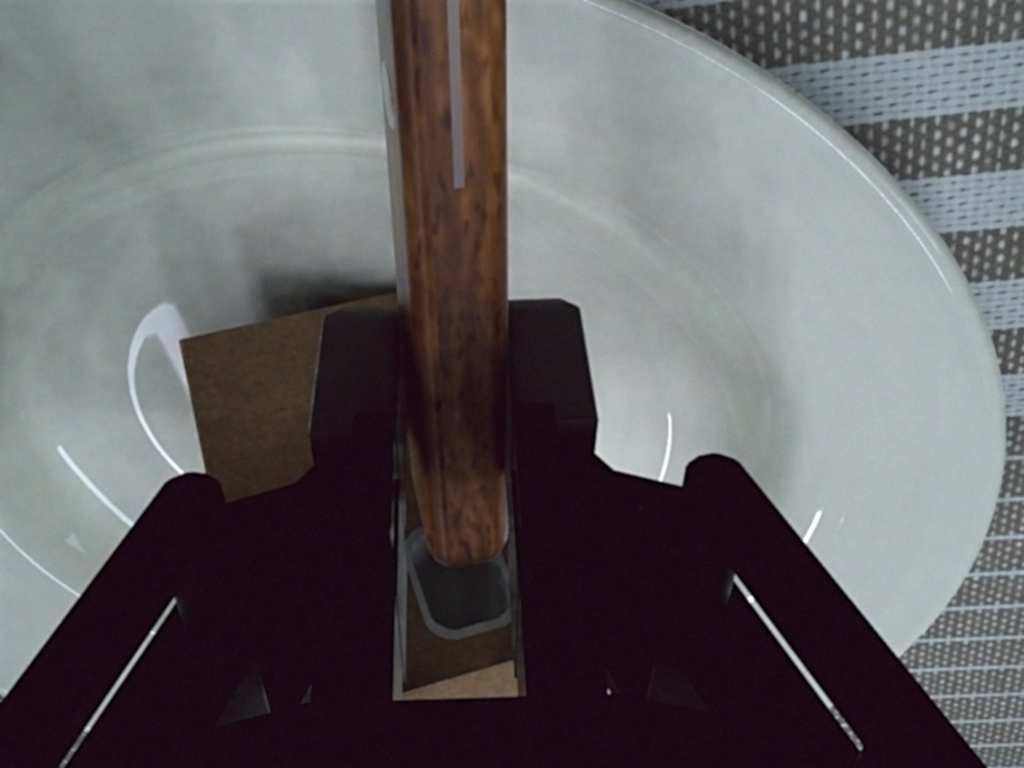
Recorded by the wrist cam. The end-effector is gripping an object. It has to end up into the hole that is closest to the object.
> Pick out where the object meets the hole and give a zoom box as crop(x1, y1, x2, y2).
crop(300, 110, 920, 730)
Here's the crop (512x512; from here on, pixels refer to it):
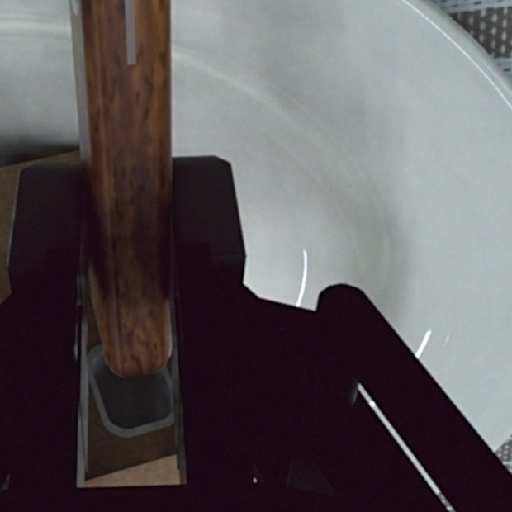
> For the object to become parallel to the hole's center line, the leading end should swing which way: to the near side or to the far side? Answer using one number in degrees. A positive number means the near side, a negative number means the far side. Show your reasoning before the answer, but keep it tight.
If it were straight, the object would be seen about 37° from end-on
It's seen about 37° from end-on
Its tail end leans 37 - 37 = 0°
Answer: 0
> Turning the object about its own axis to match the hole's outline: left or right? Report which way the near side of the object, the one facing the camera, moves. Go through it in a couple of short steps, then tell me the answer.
Across its leading end, its midline runs from [105, 348] to [159, 338]
Matched to the hole, that would run from [106, 350] to [158, 336]
So it's rolled about 5° left
Answer: Right
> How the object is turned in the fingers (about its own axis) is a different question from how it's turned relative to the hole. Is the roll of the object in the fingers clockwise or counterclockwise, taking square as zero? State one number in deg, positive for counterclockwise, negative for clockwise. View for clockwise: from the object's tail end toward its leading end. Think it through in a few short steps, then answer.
Across its leading end, its midline runs from [105, 348] to [159, 338]
Square in the fingers, that would run from [105, 344] to [159, 342]
So it's rolled about 10° counterclockwise
Answer: 10
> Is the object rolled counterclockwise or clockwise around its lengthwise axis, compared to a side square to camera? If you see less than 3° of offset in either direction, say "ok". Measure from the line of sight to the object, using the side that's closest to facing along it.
Counterclockwise
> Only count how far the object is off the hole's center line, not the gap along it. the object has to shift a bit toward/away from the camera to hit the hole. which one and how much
away, 2.0 mm
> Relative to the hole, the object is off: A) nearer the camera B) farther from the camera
A
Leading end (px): [132, 343]
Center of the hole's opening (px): [132, 384]
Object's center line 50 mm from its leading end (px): [122, 82]
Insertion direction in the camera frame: [0.00, 0.69, 0.72]
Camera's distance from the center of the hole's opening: 16.3 cm
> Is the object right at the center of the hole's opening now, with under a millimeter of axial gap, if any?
No
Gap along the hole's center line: 13.4 mm
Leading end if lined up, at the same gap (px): [129, 333]
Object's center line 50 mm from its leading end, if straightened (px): [120, 81]
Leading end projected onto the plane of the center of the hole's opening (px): [134, 394]
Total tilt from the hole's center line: 1°
